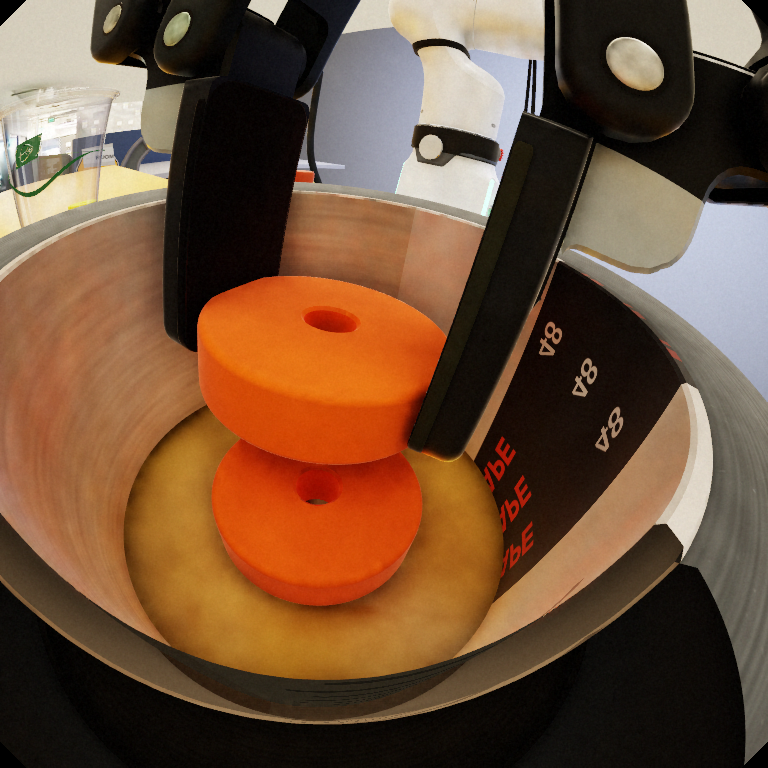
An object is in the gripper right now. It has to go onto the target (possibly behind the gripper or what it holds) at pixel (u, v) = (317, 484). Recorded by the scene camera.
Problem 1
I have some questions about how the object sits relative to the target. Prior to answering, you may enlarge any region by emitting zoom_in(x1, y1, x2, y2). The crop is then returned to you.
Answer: zoom_in(30, 310, 450, 730)
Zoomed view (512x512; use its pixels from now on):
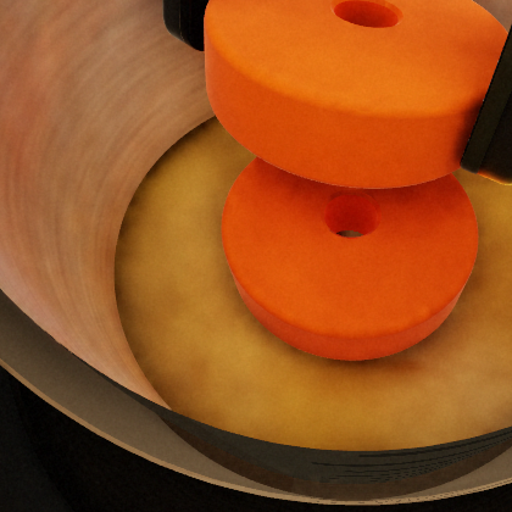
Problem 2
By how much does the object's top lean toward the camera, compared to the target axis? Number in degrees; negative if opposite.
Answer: -2
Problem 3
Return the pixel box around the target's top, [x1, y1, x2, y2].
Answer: [220, 125, 478, 336]
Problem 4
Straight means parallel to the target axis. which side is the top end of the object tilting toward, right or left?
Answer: right
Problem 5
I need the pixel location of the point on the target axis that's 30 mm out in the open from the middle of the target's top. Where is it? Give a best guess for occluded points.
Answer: (367, 13)
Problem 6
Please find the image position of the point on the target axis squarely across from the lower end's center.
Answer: (357, 123)
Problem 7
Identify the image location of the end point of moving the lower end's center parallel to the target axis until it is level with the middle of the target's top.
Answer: (347, 172)
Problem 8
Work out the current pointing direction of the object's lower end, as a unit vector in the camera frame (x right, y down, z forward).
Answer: [-0.24, 0.81, 0.53]
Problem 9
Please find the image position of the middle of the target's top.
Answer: (350, 213)
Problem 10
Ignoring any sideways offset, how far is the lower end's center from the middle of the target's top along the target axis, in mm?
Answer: 16 mm
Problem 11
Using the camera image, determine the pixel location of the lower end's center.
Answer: (353, 83)
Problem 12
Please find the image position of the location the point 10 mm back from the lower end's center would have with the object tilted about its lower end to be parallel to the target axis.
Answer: (360, 10)
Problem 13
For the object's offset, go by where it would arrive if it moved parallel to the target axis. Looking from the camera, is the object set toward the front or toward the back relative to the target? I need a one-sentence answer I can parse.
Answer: It is set toward the back.
